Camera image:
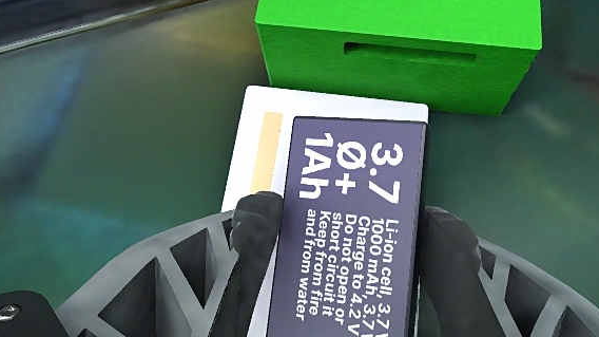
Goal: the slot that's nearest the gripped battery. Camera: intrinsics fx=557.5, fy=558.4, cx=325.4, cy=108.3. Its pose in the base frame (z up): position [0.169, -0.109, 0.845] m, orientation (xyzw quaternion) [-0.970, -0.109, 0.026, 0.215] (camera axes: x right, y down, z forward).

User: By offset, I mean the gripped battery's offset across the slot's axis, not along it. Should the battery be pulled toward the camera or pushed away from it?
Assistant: pushed

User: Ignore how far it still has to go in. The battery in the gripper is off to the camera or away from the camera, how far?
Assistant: To the camera, 4.1 mm.

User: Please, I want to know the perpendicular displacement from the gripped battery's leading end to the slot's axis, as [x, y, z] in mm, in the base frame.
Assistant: [10.7, 1.1, -3.6]

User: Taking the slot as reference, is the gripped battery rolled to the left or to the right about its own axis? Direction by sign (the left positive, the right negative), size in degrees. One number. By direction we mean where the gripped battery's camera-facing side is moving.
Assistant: 21

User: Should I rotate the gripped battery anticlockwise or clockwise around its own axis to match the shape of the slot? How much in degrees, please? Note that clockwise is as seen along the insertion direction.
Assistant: Clockwise, 21°

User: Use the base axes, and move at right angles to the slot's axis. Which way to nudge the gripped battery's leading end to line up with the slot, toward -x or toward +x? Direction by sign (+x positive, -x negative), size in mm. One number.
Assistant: 10.7

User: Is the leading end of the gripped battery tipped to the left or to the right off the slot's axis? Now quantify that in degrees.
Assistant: 0°

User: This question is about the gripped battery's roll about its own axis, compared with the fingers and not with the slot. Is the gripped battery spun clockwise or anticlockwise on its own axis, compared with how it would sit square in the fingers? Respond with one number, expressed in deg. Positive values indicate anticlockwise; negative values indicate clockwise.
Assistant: 24

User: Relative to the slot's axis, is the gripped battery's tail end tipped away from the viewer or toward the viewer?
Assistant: Away

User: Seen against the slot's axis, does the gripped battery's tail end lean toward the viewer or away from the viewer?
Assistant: Away

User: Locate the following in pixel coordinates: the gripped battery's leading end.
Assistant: x=359, y=119

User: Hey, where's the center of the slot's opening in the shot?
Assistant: x=410, y=54

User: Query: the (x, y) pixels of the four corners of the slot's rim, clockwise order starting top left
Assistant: x=343, y=41, x=482, y=54, x=476, y=67, x=343, y=54

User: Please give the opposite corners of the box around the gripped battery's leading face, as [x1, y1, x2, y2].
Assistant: [291, 114, 432, 124]

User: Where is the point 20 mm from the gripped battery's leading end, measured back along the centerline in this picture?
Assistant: x=350, y=208

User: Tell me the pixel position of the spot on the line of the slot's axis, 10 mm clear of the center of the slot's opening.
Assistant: x=408, y=90

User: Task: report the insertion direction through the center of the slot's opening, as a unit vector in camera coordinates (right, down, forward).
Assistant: [0.13, -0.90, 0.42]

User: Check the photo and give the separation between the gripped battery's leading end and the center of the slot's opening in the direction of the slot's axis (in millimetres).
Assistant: 20.6 mm

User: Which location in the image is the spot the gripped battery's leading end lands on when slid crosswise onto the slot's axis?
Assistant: x=405, y=131

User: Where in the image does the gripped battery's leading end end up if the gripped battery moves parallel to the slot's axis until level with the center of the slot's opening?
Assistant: x=368, y=42

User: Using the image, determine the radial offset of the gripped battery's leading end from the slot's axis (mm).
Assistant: 11.3 mm
